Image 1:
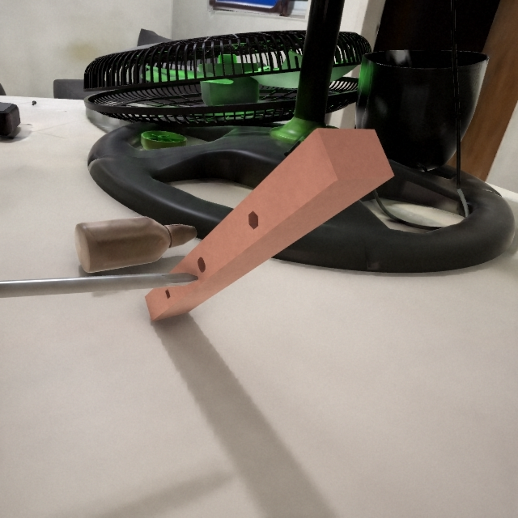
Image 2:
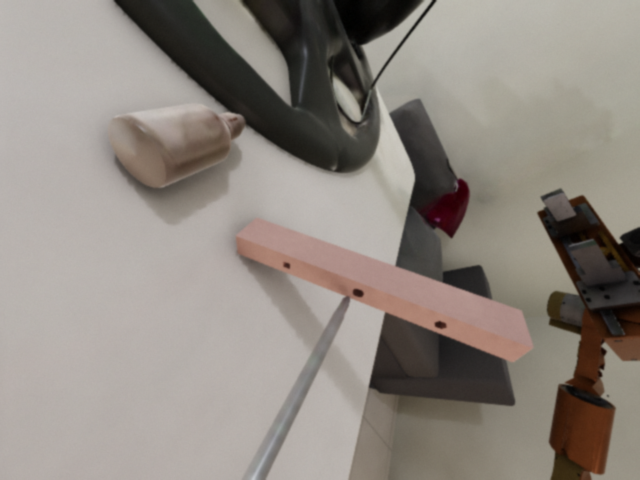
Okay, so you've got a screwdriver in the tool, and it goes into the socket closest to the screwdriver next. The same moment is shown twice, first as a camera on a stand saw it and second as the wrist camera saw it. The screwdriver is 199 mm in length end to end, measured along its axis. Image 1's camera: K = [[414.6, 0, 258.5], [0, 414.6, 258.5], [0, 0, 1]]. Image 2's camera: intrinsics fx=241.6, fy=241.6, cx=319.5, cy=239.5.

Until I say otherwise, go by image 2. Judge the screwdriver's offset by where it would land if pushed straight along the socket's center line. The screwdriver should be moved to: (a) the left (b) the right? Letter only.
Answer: b

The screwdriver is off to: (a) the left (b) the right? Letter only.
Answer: a

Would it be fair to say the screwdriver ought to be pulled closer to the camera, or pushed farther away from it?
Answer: pulled

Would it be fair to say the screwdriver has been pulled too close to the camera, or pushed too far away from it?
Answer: pushed

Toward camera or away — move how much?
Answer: 4.4 mm toward the camera.

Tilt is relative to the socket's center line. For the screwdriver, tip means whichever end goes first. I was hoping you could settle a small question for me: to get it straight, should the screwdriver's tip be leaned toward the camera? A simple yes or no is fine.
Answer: Yes

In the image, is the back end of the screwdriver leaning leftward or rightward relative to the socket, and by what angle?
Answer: Leftward, 4°

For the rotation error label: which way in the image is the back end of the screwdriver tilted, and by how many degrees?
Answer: Left, 4°
